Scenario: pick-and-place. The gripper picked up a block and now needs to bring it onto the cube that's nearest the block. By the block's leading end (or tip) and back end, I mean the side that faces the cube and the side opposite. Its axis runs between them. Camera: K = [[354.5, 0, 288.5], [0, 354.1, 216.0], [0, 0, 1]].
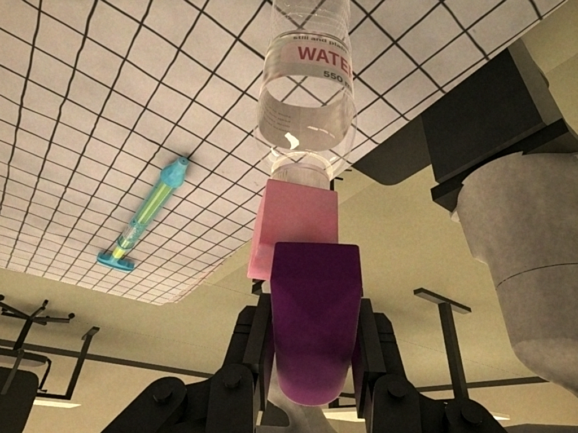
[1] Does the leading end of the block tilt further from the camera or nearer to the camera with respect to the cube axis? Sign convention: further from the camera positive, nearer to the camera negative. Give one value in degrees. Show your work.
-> If it were straight, the block would be seen about 69° from end-on
It's seen about 56° from end-on
Its back end leans 69 - 56 = 13° nearer to the camera, so its leading end points further from the camera
Answer: 13

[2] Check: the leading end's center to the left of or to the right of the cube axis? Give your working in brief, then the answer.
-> Leading end at [313, 290], cube at [289, 268]
Gap along the axis ≈ 9.6 mm
Pushed straight on, it lands at [314, 269]
Its miss has a component of 24.8 px to the right
Scale that way ≈ 2.26 px/mm
Offset = 24.8 / 2.26 = 11.0 mm
Answer: right

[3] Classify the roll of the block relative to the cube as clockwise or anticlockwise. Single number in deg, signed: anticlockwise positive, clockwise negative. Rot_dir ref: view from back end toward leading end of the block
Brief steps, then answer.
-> Across its leading end, its midline runs from [277, 288] to [350, 292]
Matched to the cube, that would run from [278, 282] to [348, 297]
So it's rolled about 15° anticlockwise
Answer: 15

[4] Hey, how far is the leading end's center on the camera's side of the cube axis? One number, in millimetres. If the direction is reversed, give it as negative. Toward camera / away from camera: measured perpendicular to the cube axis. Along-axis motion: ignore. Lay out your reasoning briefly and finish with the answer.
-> Leading end at [313, 290], cube at [289, 268]
Gap along the axis ≈ 9.6 mm
Pushed straight on, it lands at [314, 269]
Its miss has a component of 0.2 px further from the camera
Scale that way ≈ 0.95 px/mm
Offset = 0.2 / 0.95 = 0.2 mm
Answer: -0.2

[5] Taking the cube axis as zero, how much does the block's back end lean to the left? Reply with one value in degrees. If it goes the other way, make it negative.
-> 1
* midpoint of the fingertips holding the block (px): [313, 323]
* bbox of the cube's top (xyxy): [246, 244, 339, 288]
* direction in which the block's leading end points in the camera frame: [0.08, -0.70, 0.71]
